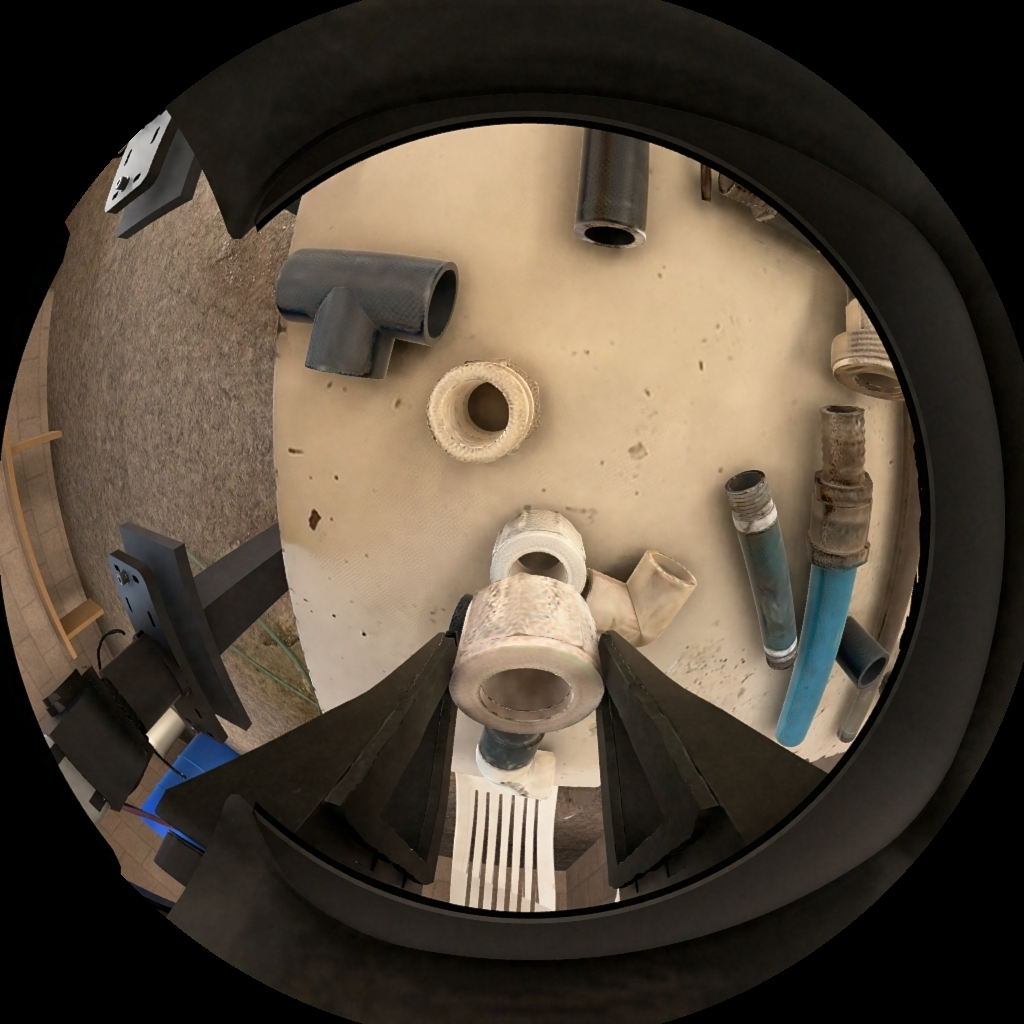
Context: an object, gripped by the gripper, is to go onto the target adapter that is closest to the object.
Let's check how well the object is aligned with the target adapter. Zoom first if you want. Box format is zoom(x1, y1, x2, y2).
zoom(380, 460, 680, 760)
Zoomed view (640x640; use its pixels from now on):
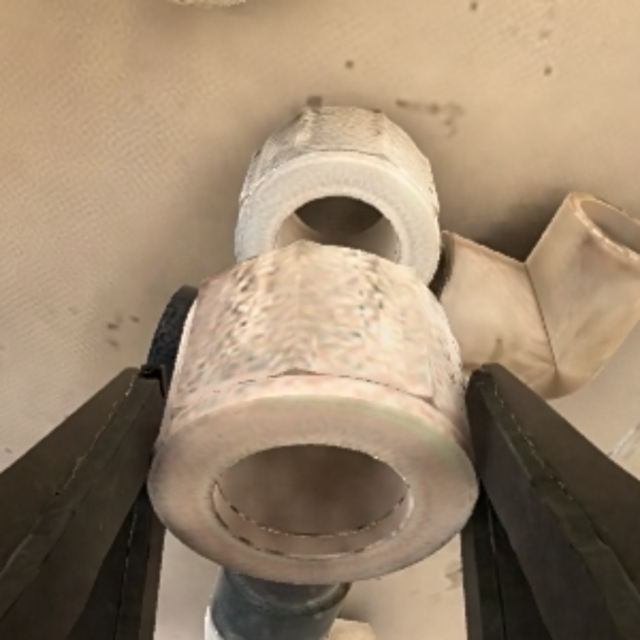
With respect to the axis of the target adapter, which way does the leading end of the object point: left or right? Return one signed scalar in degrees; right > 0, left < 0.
-2
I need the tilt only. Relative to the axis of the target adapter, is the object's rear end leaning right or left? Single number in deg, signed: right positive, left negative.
2
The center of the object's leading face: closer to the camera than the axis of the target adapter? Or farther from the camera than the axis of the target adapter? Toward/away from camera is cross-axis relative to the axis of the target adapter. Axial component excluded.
closer
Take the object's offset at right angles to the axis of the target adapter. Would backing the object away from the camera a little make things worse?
No
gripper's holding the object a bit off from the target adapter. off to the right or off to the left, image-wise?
to the left
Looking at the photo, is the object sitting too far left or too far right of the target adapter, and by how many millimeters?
Too far left, 2.2 mm
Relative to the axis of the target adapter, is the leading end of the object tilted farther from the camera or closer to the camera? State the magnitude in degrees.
6 deg closer
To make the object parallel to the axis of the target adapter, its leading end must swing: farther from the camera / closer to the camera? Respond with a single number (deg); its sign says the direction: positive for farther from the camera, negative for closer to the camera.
6
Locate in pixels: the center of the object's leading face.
[316, 352]
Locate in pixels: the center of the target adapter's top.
[336, 251]
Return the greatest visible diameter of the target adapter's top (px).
206
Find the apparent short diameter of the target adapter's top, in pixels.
177
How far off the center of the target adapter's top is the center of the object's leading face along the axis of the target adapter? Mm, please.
35.7 mm
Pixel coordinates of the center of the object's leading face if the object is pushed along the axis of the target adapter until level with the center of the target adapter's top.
[325, 232]
